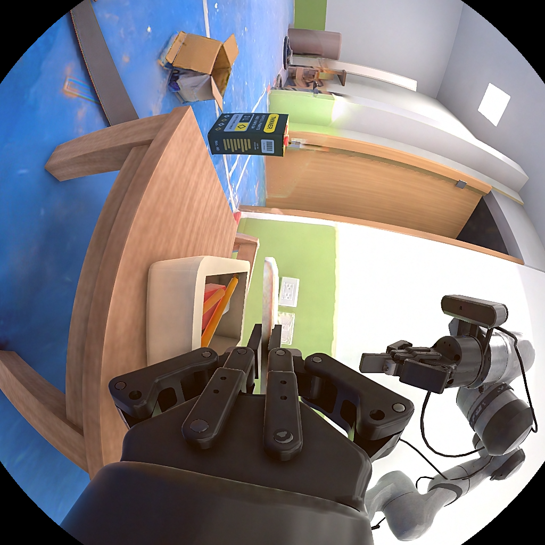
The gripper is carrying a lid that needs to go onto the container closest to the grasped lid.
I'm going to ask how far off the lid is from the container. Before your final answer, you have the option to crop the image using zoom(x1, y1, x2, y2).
zoom(80, 200, 350, 470)
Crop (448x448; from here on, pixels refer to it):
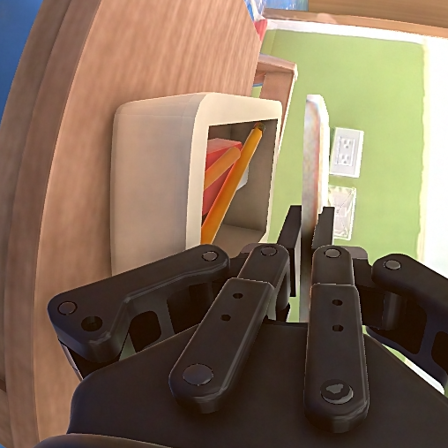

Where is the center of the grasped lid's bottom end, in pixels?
(313,206)

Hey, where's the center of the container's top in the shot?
(246,197)

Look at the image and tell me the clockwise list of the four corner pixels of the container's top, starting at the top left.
(196,88), (283,101), (268,241), (186,369)

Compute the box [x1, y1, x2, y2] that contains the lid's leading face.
[298, 89, 321, 376]

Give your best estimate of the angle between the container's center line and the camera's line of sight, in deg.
76.4

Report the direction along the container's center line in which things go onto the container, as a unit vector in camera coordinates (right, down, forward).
[-0.99, -0.12, 0.08]

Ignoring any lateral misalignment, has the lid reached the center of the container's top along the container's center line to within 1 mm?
No

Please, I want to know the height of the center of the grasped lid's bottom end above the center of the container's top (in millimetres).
36.9

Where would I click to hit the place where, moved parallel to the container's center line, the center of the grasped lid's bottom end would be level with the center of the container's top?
(254,197)

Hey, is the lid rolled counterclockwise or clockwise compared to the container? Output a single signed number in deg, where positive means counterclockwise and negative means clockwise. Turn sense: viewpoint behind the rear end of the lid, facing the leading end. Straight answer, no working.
-3.8

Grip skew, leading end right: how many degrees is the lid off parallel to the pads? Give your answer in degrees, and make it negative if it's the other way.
-88.4

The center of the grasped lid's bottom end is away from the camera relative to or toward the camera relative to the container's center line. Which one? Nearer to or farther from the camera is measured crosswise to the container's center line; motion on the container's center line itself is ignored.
Away

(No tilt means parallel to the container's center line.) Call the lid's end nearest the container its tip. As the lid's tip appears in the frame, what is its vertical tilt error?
Tip tilted down

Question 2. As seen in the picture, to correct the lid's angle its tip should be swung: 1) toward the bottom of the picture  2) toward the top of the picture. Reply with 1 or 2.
2

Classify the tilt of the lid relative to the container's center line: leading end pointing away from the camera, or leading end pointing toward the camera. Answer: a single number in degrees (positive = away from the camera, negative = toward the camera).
-0.7

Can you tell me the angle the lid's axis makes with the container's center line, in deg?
5.6
